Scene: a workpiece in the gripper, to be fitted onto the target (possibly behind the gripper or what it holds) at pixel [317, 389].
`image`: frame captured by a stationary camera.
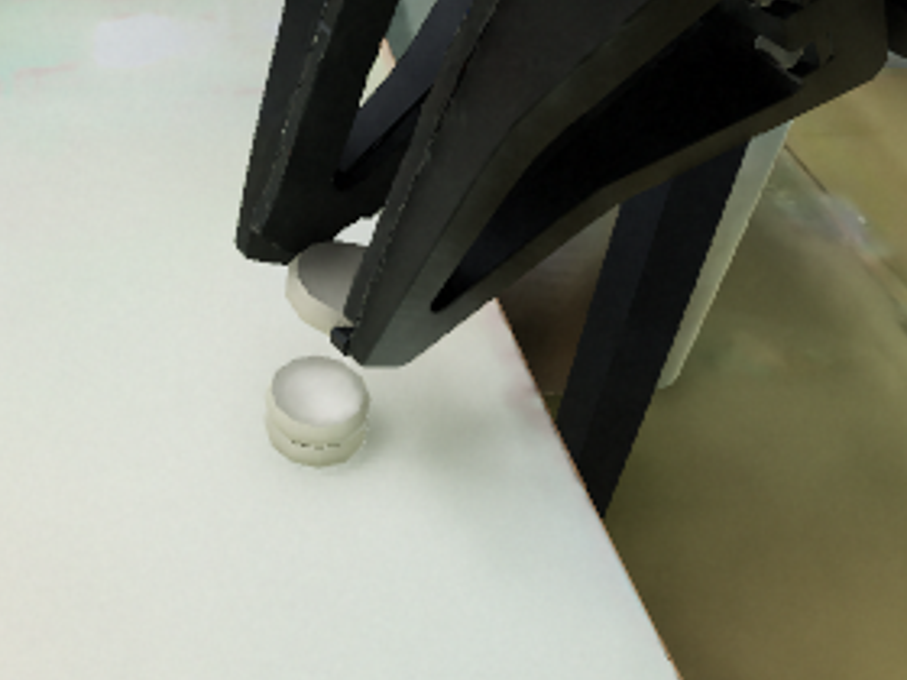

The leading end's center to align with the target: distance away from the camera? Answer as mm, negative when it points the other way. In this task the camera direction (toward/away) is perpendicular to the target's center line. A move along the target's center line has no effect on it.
2.8
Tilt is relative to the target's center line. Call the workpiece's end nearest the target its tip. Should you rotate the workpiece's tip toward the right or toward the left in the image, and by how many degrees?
Toward the right, 7.4°
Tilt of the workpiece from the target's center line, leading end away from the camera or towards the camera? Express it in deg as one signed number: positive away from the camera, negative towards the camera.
-1.6
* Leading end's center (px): (342, 301)
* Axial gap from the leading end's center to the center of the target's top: 21.4 mm
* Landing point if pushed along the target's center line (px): (335, 405)
